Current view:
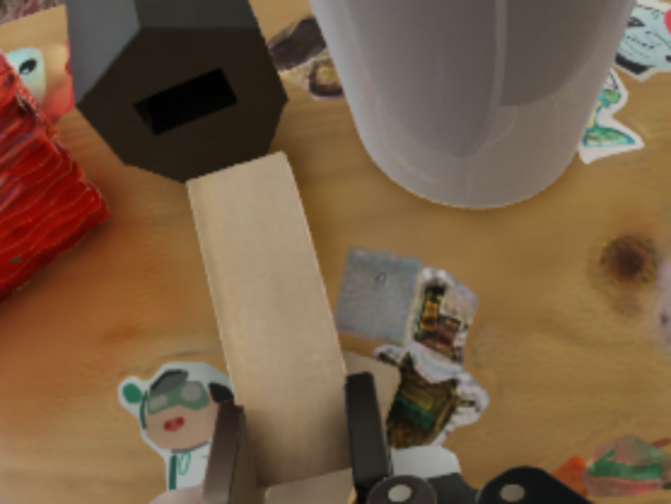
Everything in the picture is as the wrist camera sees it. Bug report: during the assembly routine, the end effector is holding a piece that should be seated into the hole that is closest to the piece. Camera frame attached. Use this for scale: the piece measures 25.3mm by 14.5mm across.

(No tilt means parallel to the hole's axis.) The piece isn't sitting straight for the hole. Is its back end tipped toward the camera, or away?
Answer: Away
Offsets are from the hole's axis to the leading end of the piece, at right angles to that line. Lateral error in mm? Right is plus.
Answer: 9 mm
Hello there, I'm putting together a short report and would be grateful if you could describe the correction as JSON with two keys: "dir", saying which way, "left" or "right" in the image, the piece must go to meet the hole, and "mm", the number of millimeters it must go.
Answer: {"dir": "left", "mm": 9}
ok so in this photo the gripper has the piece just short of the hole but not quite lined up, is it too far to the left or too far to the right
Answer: too far to the right
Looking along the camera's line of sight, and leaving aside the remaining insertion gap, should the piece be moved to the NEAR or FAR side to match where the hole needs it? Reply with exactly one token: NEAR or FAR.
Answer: FAR
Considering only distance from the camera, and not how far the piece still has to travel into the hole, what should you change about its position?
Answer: Move it farther from the camera
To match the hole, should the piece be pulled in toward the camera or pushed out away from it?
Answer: Pushed out
